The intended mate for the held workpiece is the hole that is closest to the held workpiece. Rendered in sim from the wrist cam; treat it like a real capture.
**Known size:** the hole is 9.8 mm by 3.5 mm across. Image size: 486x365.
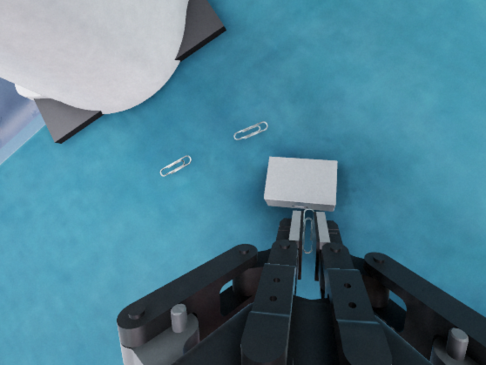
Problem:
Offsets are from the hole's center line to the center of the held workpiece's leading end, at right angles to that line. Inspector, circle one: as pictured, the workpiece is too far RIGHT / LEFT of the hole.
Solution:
Right
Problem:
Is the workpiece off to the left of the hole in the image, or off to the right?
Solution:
It's off to the right.
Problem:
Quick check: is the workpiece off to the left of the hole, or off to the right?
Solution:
It's off to the right.
